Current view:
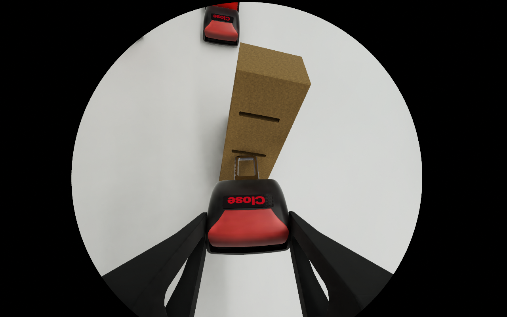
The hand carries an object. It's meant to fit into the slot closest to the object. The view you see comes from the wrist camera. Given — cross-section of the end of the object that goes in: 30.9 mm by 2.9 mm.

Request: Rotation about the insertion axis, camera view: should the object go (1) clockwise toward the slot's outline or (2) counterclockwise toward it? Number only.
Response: 1
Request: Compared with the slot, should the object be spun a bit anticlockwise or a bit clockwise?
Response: clockwise
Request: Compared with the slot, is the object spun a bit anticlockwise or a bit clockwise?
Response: anticlockwise
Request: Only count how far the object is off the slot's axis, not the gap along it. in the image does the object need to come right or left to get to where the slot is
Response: right
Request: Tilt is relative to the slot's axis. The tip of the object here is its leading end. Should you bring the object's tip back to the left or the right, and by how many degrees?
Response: The right, 3°
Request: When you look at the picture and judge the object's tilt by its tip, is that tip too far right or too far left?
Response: The tip is too far left.
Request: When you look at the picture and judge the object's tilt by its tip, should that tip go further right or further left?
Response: The tip should go further right.
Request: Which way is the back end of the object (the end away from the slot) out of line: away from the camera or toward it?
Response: Toward it
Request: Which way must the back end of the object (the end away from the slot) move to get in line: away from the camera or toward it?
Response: Away from the camera
